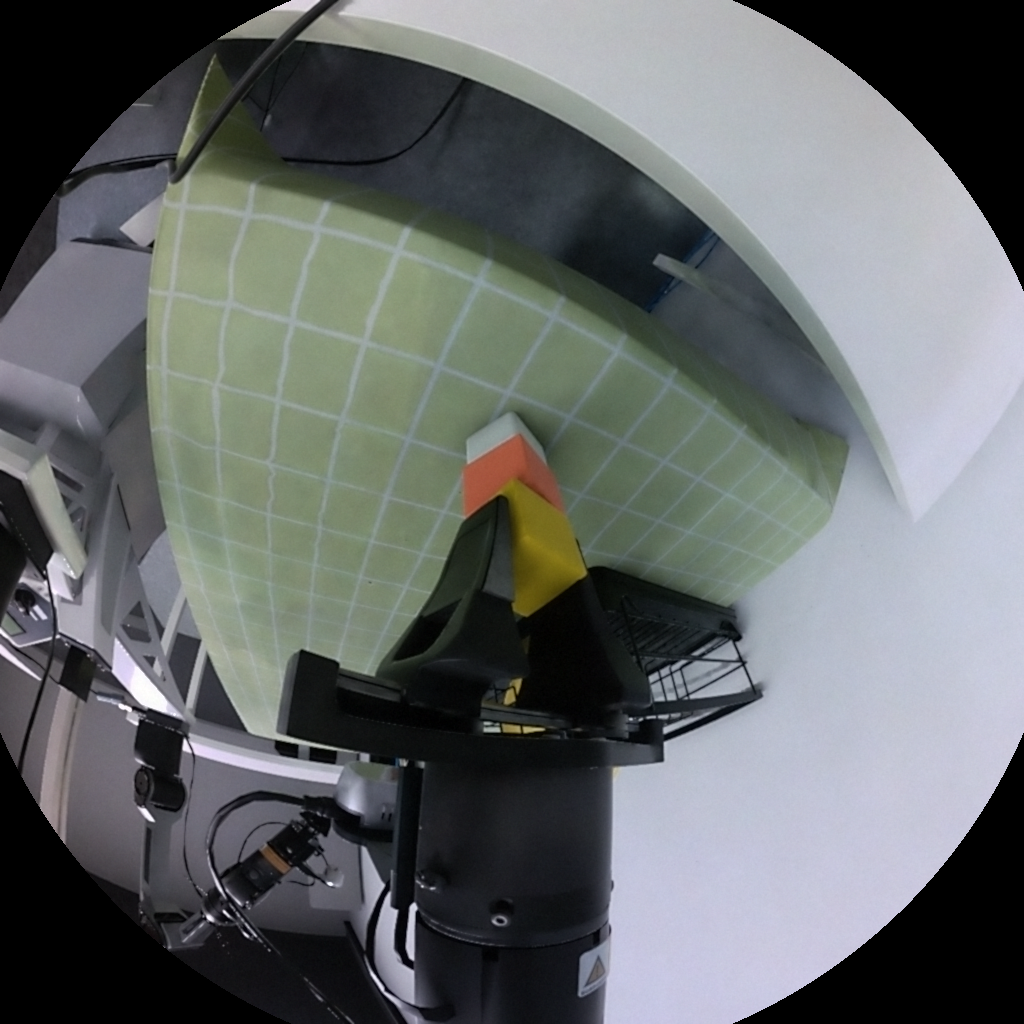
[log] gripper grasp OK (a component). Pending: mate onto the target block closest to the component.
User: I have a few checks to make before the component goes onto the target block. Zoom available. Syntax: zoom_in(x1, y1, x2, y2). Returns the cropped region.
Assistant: zoom_in(430, 430, 620, 620)
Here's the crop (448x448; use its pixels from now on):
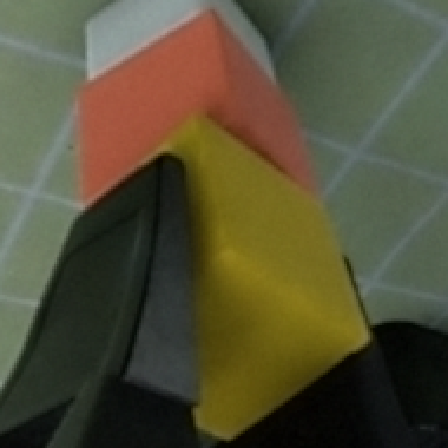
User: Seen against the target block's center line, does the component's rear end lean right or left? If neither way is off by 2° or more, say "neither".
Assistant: neither
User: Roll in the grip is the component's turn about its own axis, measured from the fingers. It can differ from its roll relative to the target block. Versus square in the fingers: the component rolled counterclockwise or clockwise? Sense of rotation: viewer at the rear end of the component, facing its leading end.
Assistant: Clockwise
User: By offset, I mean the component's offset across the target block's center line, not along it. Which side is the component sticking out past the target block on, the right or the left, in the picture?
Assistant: left
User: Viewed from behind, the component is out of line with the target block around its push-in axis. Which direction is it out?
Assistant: Counterclockwise
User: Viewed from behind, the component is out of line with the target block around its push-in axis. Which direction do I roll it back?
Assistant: Clockwise
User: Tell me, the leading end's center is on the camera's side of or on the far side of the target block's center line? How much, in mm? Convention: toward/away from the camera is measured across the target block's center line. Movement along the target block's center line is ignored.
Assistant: Camera's side, 3.8 mm
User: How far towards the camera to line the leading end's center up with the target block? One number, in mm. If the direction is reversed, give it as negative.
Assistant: -3.8
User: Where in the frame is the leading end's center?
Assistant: [199, 215]
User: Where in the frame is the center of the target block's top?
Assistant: [207, 214]
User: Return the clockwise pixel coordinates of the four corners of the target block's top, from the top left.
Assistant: [78, 207], [239, 116], [329, 220], [181, 295]
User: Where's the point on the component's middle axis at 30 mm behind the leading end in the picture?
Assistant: [223, 335]
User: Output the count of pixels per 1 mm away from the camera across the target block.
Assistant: 3.5
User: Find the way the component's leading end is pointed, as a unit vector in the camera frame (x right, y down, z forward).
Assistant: [-0.13, -0.63, 0.76]
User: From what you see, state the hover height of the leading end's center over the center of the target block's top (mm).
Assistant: 3.3 mm
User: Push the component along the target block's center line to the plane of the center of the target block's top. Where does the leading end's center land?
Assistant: [197, 202]
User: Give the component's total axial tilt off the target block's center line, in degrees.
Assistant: 6°
